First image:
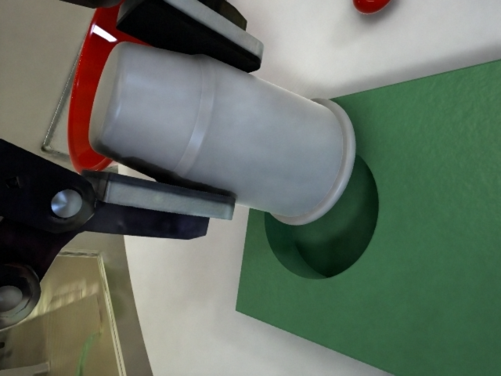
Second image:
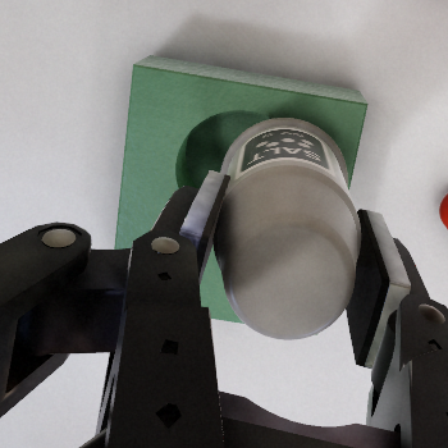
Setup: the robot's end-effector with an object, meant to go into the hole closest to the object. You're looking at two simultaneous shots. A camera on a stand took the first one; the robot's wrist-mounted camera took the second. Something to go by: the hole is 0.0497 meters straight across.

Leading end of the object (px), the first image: (305, 162)
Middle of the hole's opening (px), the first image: (313, 208)
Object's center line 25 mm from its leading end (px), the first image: (250, 144)
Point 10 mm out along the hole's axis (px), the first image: (295, 204)
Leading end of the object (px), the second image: (283, 178)
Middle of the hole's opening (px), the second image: (240, 173)
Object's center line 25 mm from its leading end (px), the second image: (285, 203)
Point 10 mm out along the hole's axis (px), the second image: (237, 184)
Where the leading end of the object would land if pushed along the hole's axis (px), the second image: (284, 173)
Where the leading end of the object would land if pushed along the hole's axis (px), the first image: (312, 165)
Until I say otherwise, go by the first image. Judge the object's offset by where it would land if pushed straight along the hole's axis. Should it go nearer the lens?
Yes
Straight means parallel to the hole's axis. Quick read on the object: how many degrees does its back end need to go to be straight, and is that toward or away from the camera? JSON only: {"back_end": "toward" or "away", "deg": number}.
{"back_end": "toward", "deg": 7}
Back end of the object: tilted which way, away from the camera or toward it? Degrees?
Away from the camera, 7°
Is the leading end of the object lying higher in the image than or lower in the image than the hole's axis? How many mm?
15 mm higher
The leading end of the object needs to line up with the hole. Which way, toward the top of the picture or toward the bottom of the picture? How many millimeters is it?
15 mm down
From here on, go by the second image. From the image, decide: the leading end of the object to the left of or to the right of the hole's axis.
Right
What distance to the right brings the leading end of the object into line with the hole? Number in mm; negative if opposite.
-16
